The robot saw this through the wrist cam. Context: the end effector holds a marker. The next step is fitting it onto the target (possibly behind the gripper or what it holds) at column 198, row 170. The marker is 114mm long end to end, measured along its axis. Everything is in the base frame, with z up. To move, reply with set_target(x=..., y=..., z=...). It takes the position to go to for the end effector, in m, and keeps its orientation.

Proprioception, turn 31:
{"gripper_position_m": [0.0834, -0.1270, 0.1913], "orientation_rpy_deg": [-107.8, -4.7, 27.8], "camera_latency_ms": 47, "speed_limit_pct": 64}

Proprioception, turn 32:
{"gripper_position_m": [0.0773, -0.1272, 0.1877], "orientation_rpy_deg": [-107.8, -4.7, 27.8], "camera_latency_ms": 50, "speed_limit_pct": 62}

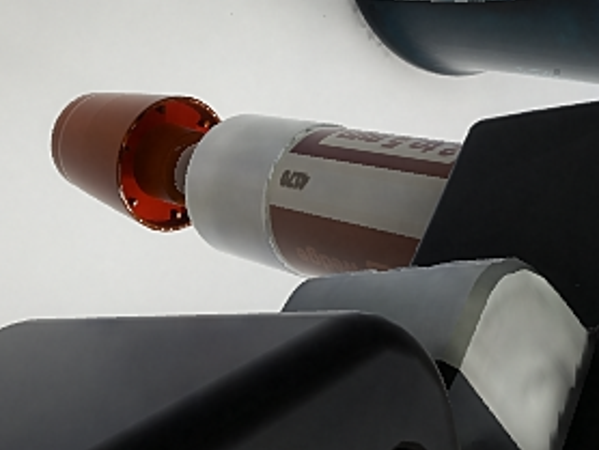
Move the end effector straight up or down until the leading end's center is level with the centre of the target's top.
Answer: set_target(x=0.0773, y=-0.1272, z=0.1774)
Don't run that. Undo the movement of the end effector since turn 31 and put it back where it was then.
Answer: set_target(x=0.0834, y=-0.1270, z=0.1913)
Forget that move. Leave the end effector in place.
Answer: set_target(x=0.0773, y=-0.1272, z=0.1877)
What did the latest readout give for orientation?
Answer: [-107.8, -4.7, 27.8]
